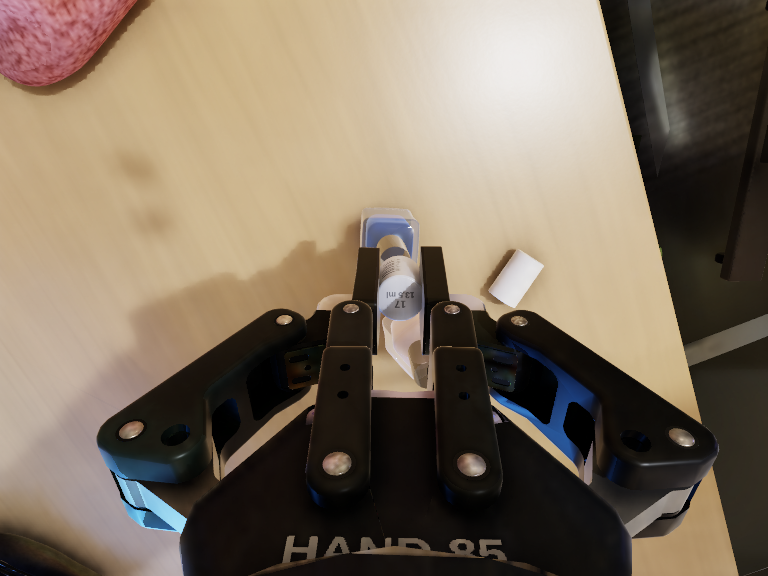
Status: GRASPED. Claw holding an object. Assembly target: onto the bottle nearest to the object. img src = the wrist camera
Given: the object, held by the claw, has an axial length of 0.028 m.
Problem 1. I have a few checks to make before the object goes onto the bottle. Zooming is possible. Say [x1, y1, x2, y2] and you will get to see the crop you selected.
[360, 220, 460, 320]
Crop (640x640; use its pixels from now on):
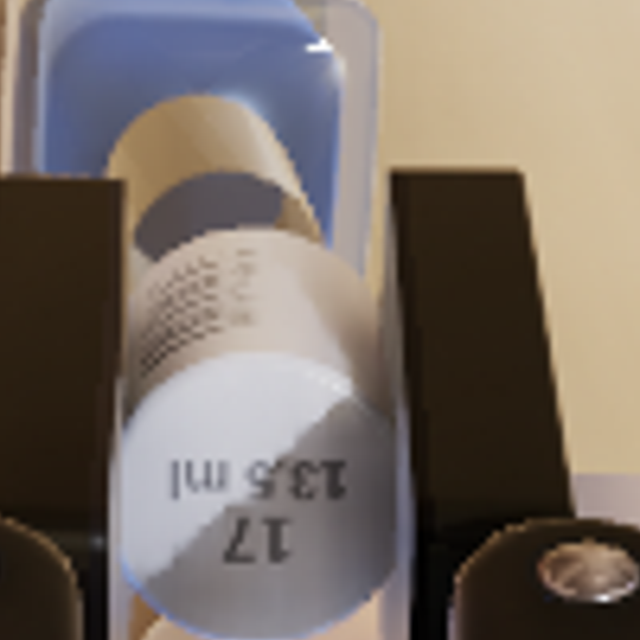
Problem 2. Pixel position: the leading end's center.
(251, 364)
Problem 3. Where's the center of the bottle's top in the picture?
(224, 269)
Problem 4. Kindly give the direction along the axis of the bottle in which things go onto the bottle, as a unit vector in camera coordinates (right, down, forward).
[-0.06, -0.29, 0.95]
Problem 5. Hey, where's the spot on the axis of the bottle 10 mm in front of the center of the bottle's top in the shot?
(237, 308)
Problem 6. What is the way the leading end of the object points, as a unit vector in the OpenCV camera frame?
[0.02, -0.29, 0.96]
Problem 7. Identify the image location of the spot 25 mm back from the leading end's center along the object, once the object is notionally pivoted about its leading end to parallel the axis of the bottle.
(291, 490)
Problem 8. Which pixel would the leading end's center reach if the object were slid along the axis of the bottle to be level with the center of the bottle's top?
(236, 316)
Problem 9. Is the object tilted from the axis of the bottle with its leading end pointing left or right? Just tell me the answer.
right
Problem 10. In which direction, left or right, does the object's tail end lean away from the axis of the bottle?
left
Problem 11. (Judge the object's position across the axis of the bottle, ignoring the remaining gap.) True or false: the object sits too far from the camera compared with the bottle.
True
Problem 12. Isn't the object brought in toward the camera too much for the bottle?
No
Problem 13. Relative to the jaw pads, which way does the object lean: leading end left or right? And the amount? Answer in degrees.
0 degrees
